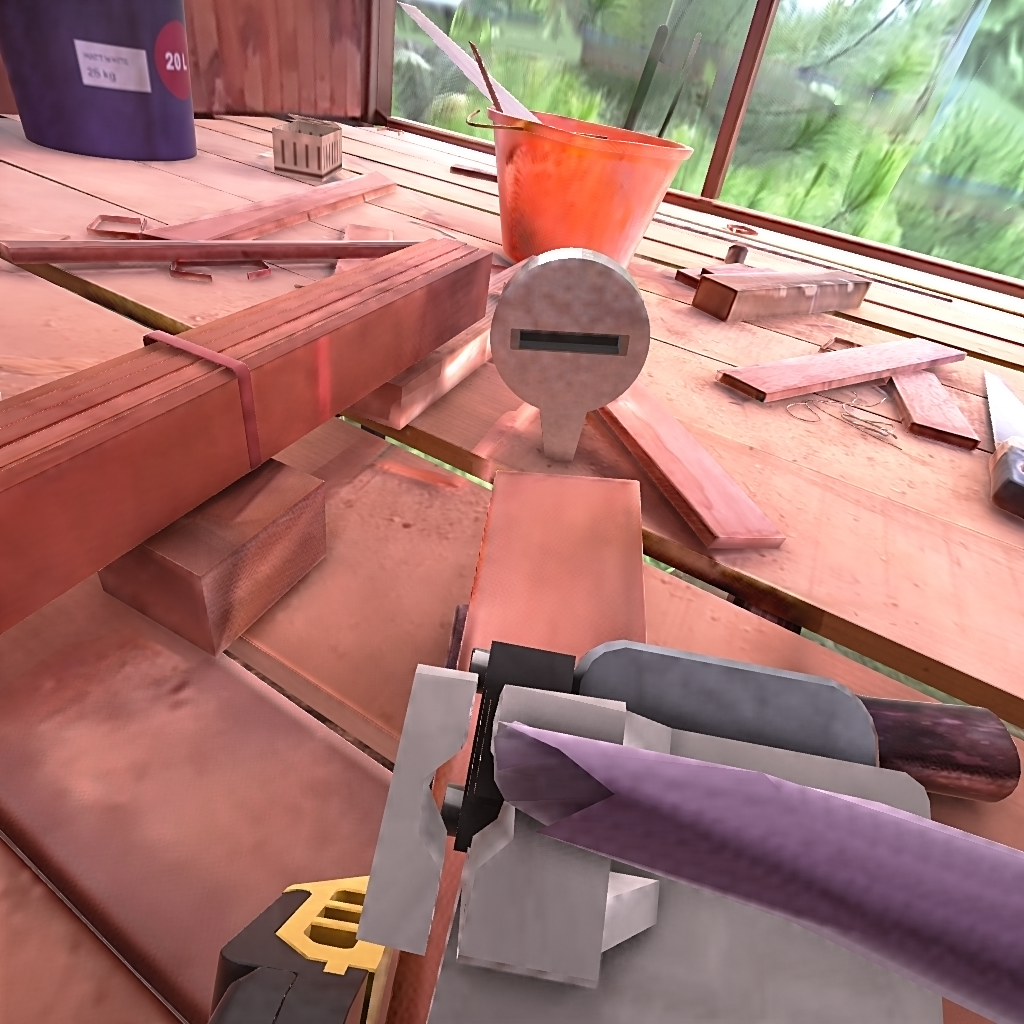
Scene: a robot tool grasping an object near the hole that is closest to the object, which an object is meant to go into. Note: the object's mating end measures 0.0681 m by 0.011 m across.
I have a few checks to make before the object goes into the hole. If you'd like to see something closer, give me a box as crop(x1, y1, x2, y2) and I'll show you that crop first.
crop(320, 220, 800, 700)
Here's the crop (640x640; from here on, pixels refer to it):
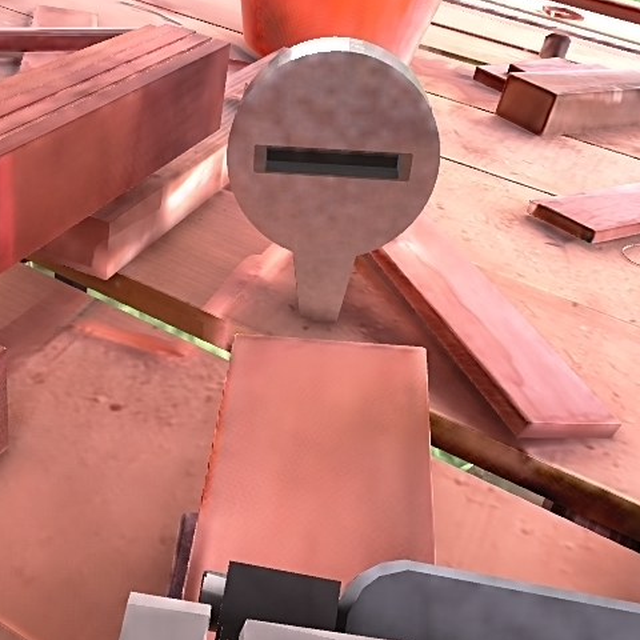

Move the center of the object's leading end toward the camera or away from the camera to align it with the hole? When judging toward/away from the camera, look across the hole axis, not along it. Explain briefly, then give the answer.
Leading end at (328, 350), hole at (332, 163)
Gap along the axis ≈ 162.6 mm
Pushed straight in, it lands at (331, 181)
Its miss has a component of 18.7 px away from the camera
Scale that way ≈ 1.87 px/mm
Offset = 18.7 / 1.87 = 10.0 mm
So: toward

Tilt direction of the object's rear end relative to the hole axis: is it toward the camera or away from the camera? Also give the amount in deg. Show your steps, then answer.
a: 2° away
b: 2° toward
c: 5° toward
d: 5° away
If it were straight, the object would be seen about 33° from end-on
It's seen about 38° from end-on
Its rear end leans 38 - 33 = 5° away from the camera, so its leading end points toward the camera
So: d

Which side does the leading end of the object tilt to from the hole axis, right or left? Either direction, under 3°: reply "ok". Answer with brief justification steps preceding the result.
Leading end at (328, 350)
50 mm back along its center line: (324, 448)
If it were straight, that would be at (327, 438)
The difference has a component of 2.6 px left
At about 3.22 px/mm, that's 2.6 / 3.22 = 0.8 mm
Its rear end leans asin(0.8 / 50) = 1° that way, so its leading end points right
So: ok

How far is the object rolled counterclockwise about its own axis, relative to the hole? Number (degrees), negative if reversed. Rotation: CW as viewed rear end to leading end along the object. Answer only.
0

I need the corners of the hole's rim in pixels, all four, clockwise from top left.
(264, 147), (402, 154), (398, 179), (264, 171)

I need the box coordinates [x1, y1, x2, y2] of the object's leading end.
[234, 331, 426, 370]

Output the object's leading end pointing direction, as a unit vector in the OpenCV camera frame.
[0.10, -0.65, 0.75]

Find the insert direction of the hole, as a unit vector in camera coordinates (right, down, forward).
[0.08, -0.58, 0.81]

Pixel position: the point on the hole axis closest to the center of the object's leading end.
(329, 326)
